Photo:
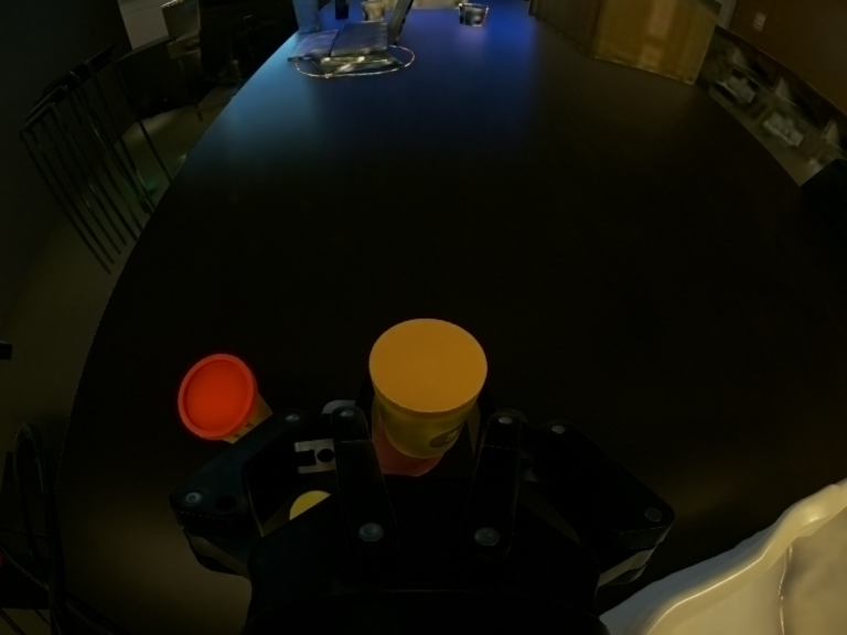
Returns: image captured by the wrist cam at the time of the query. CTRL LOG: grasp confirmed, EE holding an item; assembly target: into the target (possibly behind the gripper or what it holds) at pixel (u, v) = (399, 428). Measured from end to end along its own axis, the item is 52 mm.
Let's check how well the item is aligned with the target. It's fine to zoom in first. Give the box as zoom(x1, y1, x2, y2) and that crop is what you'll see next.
zoom(300, 290, 530, 520)
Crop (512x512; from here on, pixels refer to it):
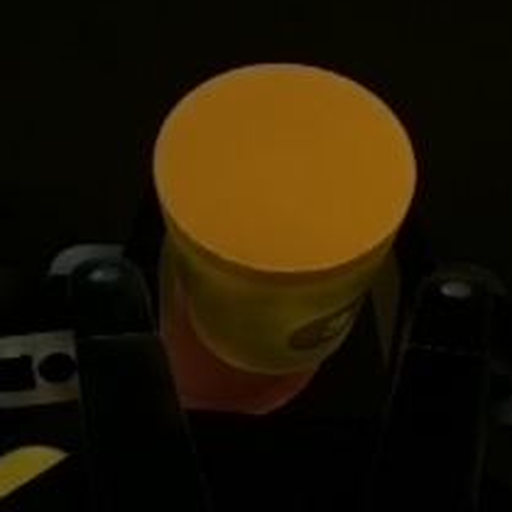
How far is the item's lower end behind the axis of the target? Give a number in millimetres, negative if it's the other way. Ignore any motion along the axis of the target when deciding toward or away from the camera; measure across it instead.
-2.8
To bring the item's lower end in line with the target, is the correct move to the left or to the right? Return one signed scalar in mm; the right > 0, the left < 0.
-11.8
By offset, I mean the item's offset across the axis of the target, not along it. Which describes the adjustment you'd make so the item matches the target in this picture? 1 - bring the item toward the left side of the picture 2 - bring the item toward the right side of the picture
1
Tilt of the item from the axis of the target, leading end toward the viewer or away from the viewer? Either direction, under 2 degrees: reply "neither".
Toward
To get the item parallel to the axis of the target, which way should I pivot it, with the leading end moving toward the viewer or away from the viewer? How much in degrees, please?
12 degrees away
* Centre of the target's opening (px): (221, 307)
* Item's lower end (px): (271, 299)
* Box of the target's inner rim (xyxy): [128, 220, 316, 399]
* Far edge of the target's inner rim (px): (215, 219)
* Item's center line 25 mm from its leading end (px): (277, 240)
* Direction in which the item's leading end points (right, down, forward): [-0.05, 0.70, 0.71]
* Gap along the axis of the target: 13.7 mm
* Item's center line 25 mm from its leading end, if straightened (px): (272, 264)
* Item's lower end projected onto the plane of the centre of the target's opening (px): (271, 314)
